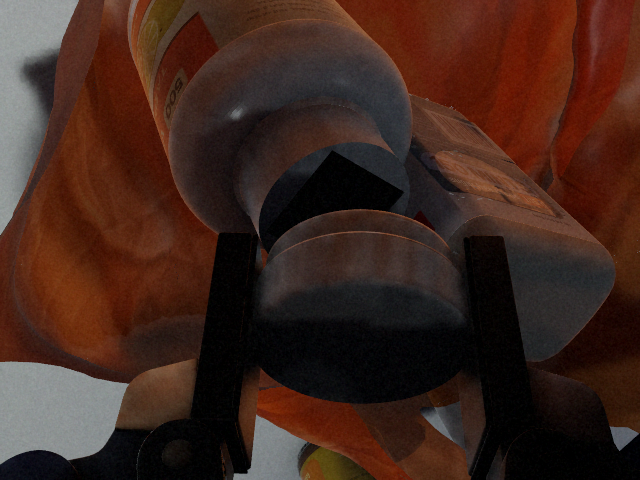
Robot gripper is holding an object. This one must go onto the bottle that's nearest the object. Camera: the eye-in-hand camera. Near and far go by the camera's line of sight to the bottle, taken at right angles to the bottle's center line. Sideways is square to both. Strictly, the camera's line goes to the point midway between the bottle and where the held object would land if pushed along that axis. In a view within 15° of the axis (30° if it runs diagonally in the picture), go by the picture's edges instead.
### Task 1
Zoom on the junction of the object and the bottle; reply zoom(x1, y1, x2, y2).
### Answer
zoom(180, 50, 540, 410)
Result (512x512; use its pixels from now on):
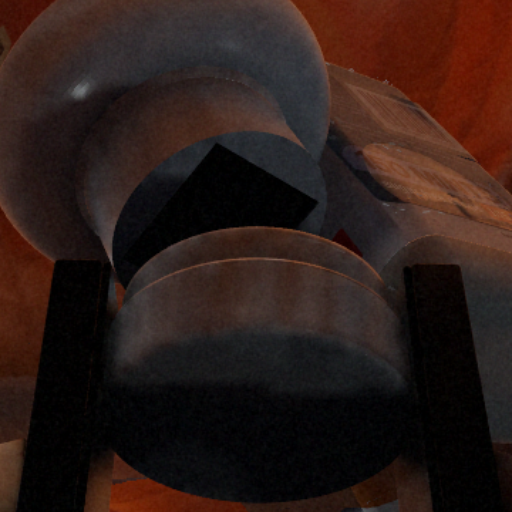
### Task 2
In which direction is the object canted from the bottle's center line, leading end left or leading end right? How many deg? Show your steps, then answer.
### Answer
Leading end at [255, 320]
10 mm back along its center line: [255, 381]
If it were straight, that would be at [285, 372]
The difference has a component of 30.6 px left
At about 7.83 px/mm, that's 30.6 / 7.83 = 3.9 mm
Its rear end leans asin(3.9 / 10) = 23° that way, so its leading end points right
Answer: right, 23°
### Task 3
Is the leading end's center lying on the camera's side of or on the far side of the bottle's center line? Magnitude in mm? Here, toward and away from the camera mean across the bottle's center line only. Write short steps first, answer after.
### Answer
Leading end at [255, 320], bottle at [222, 230]
Gap along the axis ≈ 12.0 mm
Pushed straight on, it lands at [223, 265]
Its miss has a component of 30.8 px away from the camera
Scale that way ≈ 5.04 px/mm
Offset = 30.8 / 5.04 = 6.1 mm
Answer: far side, 6.1 mm
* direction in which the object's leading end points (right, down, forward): [0.04, -0.75, 0.66]
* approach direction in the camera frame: [-0.34, -0.62, 0.71]
